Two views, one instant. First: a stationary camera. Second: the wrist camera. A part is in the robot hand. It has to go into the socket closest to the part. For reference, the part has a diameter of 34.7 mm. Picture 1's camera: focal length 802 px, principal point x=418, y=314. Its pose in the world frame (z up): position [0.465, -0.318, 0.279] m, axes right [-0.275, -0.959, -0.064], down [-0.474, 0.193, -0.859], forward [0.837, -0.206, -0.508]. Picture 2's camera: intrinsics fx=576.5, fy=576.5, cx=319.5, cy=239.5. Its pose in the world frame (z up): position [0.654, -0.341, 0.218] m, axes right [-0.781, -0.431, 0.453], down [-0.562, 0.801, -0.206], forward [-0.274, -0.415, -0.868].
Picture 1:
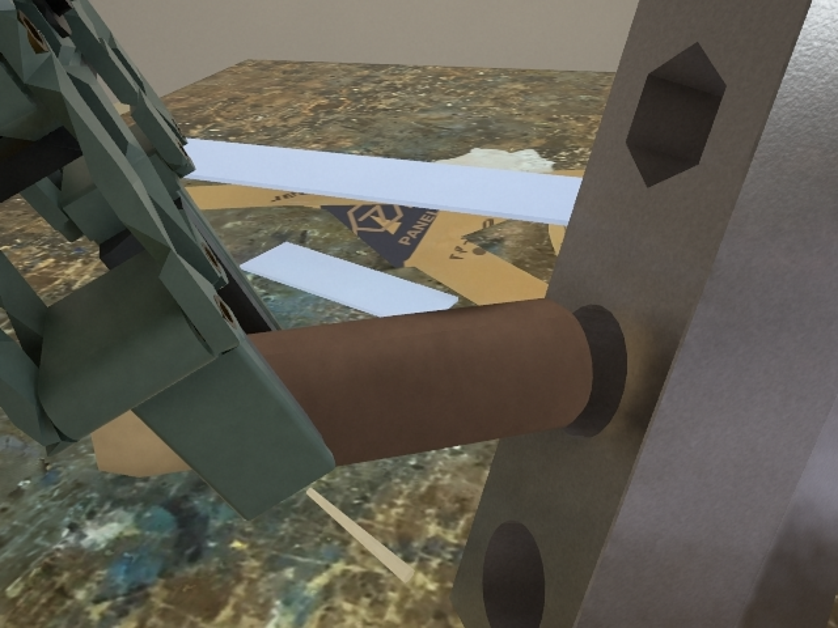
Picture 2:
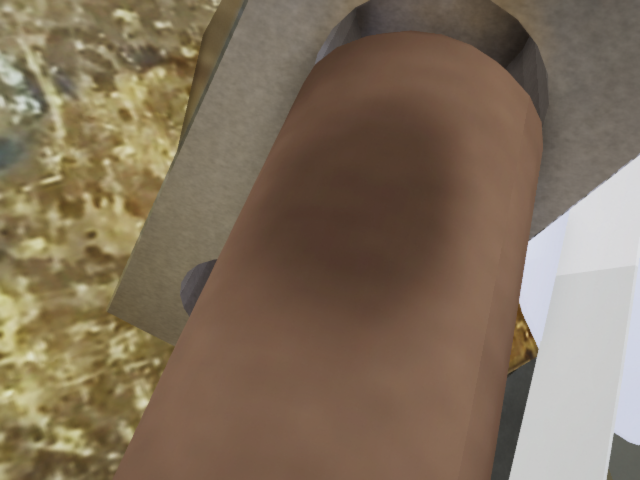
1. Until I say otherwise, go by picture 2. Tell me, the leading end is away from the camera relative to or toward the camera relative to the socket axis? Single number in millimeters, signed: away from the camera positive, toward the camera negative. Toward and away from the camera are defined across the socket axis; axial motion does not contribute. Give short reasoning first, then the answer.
Picture 2: leading end at x=419, y=118, socket at x=423, y=105
Picture 1: leading end at x=562, y=360, socket at x=584, y=371
Let g be the gap along the axis, d the offset away from picture 2's camera, and s the offset to the right in picture 2
s ≈ -0.2 mm
In picture 2 it looks 1.8 mm out along the axis: 0.5 g + 0.87 d = 1.8
In picture 1 it looks 6.1 mm out along the axis: 0.83 g - 0.05 d - 0.56 s = 6.1
Solving: g = 7.1 mm, d = -2.0 mm
So: -2.0

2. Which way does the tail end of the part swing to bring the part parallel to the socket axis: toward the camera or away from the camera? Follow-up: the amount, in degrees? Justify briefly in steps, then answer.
If it were straight, the part would be seen about 31° from end-on
It's seen about 45° from end-on
Its tail end leans 45 - 31 = 14° away from the camera, so its leading end points toward the camera
So: 14° toward

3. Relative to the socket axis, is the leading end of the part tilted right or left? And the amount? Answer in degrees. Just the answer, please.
4° right
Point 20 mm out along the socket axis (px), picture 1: x=521, y=362
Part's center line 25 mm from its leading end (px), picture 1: x=478, y=373
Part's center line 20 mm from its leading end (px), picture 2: x=385, y=226
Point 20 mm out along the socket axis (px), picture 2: x=407, y=181
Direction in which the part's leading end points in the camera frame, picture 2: [0.31, -0.81, 0.51]
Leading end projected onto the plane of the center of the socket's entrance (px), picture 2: x=424, y=94
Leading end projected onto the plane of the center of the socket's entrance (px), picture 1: x=584, y=363

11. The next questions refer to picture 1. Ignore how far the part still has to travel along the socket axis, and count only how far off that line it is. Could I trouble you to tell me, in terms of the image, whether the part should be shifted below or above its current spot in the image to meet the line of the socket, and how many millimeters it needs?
Below, 2.0 mm

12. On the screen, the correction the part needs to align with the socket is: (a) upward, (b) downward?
(b) downward
